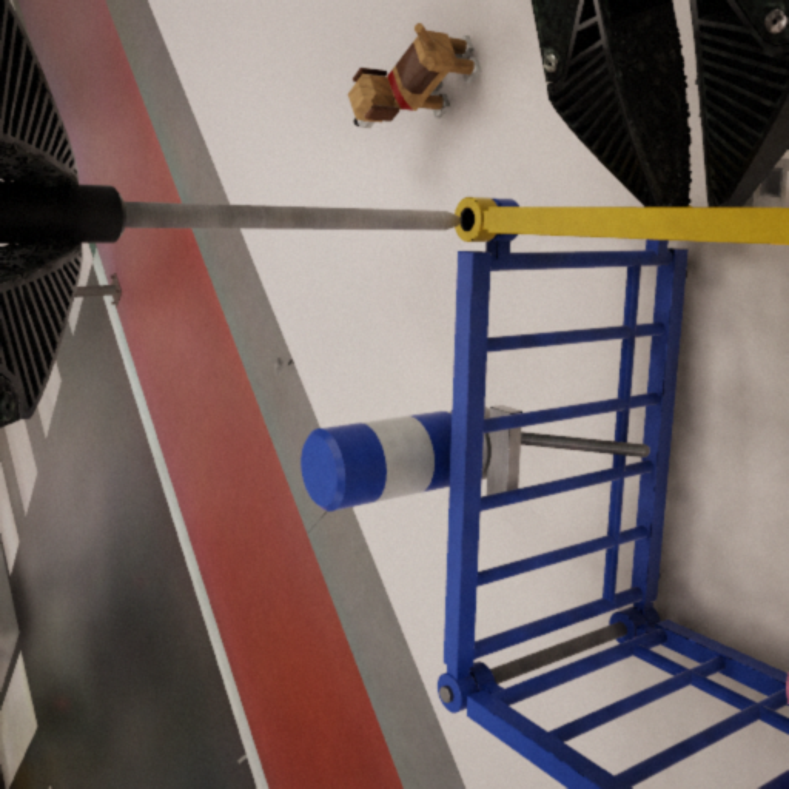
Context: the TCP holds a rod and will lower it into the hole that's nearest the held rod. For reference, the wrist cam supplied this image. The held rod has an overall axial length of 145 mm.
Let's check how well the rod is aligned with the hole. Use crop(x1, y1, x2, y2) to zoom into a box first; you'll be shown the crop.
crop(370, 120, 530, 280)
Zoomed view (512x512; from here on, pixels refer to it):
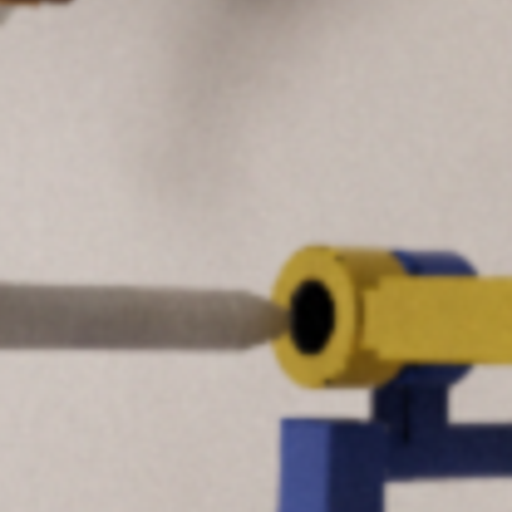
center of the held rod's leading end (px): [276, 321]
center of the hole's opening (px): [310, 317]
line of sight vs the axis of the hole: 50.5°
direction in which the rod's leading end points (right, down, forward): [0.76, -0.11, 0.64]
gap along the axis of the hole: 6.1 mm
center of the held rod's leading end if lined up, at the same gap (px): [262, 316]
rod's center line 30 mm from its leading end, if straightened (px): [20, 319]
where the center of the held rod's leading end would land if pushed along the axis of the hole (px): [325, 322]
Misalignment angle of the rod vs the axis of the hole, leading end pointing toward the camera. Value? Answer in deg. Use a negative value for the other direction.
-5.8
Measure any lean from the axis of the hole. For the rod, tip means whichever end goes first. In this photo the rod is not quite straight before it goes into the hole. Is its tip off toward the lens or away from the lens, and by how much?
Away from the lens, 5.8°
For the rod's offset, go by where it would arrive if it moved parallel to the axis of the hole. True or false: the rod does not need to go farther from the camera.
False
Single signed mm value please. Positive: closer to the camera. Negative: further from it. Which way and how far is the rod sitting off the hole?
2.3
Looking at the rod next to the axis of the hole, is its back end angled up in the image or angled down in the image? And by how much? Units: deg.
up, 0.4°
